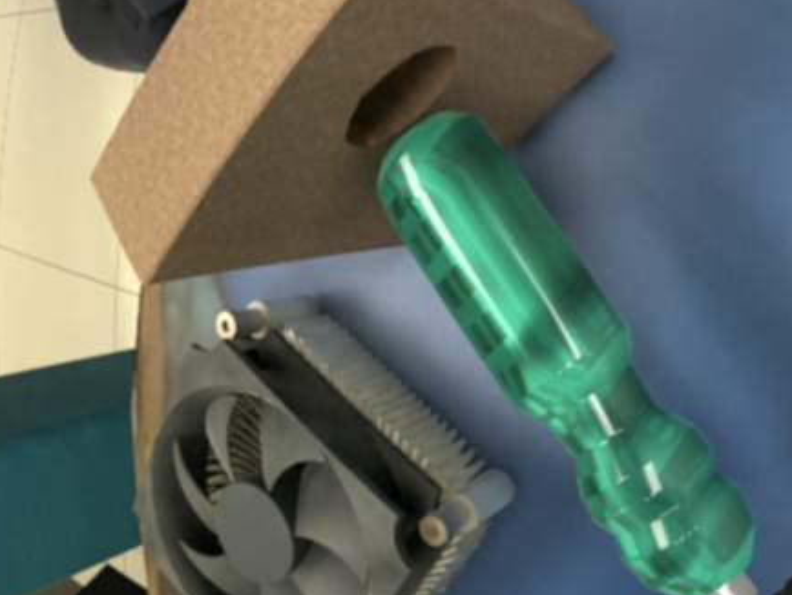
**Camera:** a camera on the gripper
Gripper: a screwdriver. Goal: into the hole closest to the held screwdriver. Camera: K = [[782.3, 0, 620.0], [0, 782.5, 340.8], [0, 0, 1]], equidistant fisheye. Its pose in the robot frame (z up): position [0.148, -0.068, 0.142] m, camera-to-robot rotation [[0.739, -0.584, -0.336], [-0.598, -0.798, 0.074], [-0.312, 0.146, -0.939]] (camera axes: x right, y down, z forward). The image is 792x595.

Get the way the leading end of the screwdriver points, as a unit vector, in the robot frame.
[0.04, 1.00, 0.05]
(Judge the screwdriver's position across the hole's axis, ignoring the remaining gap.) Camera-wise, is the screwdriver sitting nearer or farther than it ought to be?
farther
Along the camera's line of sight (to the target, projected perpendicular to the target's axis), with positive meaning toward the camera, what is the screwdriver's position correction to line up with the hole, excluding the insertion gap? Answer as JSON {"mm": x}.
{"mm": 9.1}
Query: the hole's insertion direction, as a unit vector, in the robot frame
[0.00, 1.00, 0.00]
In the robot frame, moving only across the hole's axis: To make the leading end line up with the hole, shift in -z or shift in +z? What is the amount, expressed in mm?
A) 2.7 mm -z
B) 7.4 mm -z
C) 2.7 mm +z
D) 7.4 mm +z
D
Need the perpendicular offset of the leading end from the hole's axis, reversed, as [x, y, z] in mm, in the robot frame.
[5.9, 0.0, 7.4]
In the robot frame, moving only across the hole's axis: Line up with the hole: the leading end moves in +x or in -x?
+x
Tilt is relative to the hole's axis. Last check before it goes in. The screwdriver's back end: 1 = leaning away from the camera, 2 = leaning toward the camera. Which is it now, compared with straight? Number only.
1
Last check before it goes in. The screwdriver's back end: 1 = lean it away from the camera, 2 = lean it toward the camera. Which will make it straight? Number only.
2
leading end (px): [416, 141]
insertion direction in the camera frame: [-0.60, -0.80, 0.07]
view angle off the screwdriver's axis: 69°
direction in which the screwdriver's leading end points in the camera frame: [-0.58, -0.81, 0.01]
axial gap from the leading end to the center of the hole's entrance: 4.7 mm
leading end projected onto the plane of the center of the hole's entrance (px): [403, 123]
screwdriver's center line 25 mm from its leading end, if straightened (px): [491, 245]
